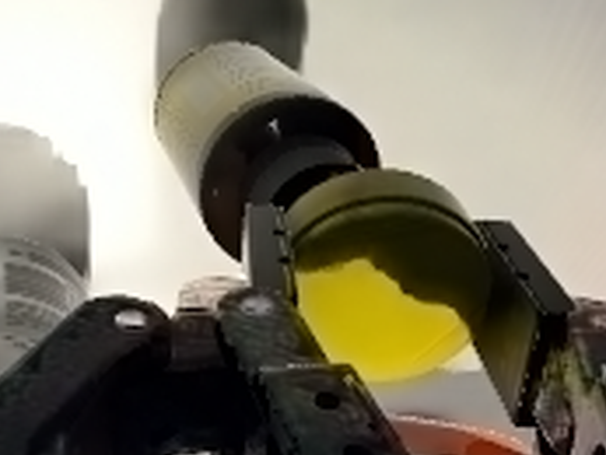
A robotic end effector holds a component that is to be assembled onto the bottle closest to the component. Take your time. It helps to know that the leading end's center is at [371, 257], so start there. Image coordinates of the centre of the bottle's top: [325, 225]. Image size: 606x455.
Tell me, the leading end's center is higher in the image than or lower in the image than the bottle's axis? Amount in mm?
Higher, 7.6 mm

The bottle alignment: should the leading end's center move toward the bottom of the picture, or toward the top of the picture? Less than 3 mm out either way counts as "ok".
Down

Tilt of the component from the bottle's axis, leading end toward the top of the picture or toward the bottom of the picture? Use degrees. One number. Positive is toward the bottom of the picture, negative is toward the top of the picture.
-9.4

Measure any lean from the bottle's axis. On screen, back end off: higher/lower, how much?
Lower, 9.4°

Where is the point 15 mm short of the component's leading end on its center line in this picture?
[384, 304]

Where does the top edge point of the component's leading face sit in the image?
[383, 168]

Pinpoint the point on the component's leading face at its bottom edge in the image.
[360, 336]

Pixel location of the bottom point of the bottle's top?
[321, 285]

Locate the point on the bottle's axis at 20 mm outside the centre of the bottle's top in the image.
[357, 261]

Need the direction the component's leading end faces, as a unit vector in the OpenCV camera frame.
[0.04, -0.51, 0.86]

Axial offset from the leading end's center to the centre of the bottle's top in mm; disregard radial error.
34.2 mm

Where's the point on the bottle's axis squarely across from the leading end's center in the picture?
[384, 291]

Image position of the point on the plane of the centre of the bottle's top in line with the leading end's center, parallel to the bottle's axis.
[313, 196]
